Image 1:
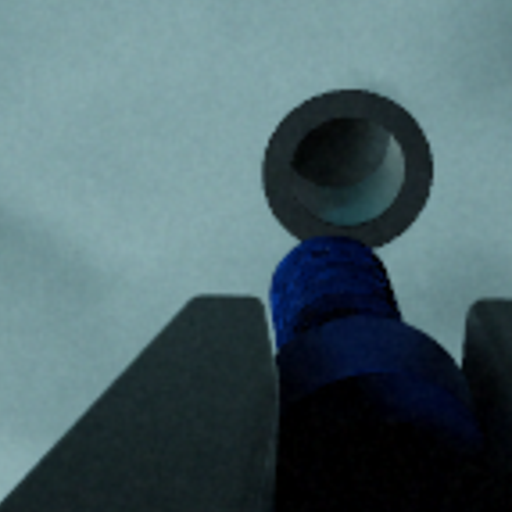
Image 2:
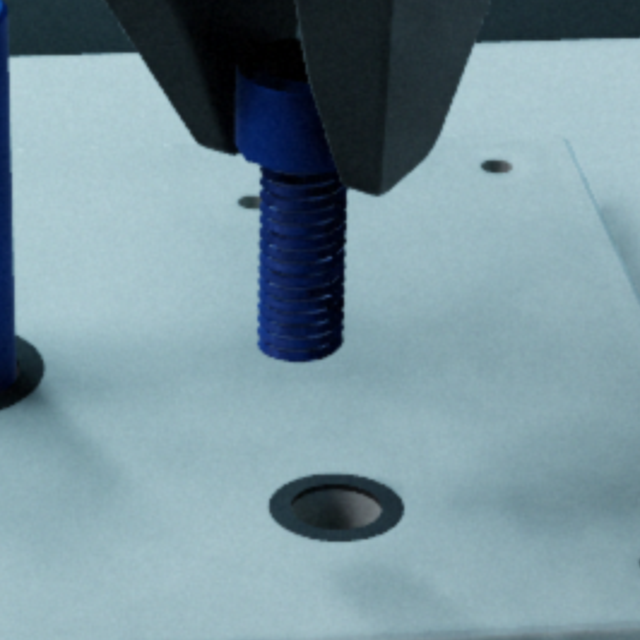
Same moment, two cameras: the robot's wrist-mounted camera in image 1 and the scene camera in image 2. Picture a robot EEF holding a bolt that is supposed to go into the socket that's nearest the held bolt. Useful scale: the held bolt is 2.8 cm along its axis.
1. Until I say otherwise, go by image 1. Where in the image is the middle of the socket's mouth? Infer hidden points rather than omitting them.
[347, 172]

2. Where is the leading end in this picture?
[328, 288]

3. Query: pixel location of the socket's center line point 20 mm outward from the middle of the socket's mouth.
[377, 262]

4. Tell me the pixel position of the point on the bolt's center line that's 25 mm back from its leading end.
[369, 454]

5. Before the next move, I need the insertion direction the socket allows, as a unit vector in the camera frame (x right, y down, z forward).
[-0.02, -0.21, 0.98]

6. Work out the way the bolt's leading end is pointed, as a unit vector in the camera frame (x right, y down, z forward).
[-0.02, -0.21, 0.98]

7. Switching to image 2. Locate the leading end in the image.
[300, 342]

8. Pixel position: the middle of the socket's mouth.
[336, 506]

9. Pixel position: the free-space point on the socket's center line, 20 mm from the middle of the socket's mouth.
[341, 323]

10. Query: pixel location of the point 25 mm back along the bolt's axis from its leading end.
[305, 99]

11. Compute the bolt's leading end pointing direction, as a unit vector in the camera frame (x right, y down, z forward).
[-0.02, 0.87, 0.49]

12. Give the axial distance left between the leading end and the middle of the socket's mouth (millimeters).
18 mm

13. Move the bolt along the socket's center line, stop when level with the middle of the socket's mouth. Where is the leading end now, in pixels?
[296, 509]

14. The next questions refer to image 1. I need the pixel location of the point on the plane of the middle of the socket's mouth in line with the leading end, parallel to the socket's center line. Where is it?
[308, 203]

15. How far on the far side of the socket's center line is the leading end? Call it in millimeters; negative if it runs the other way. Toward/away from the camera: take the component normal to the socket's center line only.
2

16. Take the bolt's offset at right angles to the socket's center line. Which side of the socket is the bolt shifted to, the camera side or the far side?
The far side, 2 mm.

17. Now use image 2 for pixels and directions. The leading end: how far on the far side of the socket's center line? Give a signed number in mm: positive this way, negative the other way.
-1

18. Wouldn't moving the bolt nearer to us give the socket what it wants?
No
